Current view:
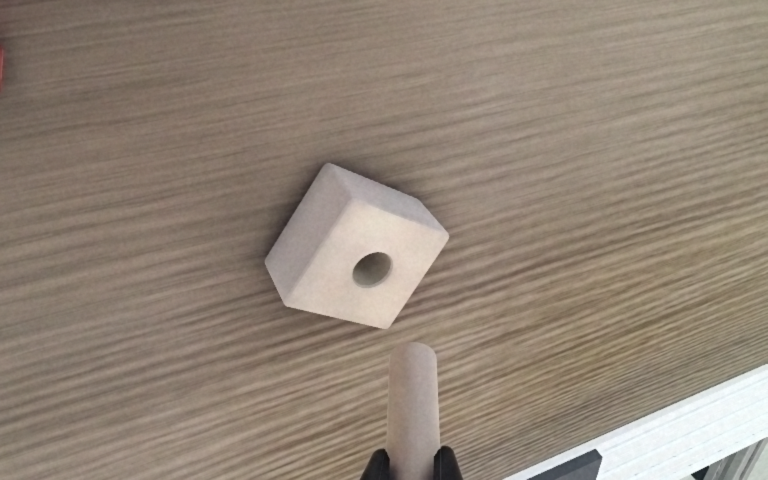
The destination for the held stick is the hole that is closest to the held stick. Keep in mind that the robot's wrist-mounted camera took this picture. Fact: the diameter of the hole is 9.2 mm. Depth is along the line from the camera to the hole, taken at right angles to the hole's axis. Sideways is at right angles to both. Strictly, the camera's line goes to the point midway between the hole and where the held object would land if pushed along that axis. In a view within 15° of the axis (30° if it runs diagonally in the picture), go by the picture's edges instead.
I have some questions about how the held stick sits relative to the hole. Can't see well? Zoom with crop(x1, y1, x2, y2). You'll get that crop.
crop(160, 90, 550, 480)
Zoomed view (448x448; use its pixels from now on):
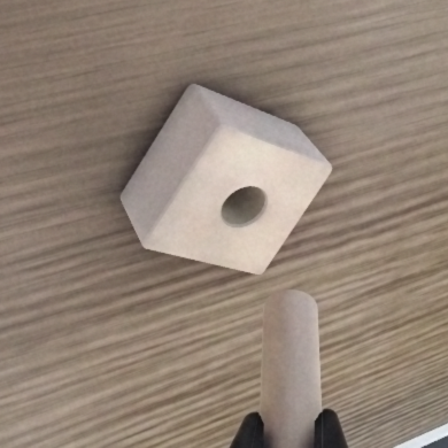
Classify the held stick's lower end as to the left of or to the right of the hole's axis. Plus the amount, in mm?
2.9 mm left
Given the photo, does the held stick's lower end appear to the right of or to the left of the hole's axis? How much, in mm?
2.9 mm left
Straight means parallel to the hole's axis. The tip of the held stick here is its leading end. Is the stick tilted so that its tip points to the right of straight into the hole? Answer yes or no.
yes
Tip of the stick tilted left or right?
Right
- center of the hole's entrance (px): (245, 208)
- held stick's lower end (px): (290, 306)
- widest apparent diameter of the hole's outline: 49 px
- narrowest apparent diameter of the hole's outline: 35 px
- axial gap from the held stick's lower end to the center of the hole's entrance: 26.3 mm
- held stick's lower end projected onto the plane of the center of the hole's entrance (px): (230, 212)
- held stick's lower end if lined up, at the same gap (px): (307, 300)
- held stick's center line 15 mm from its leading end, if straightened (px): (333, 373)
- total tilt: 25.7°
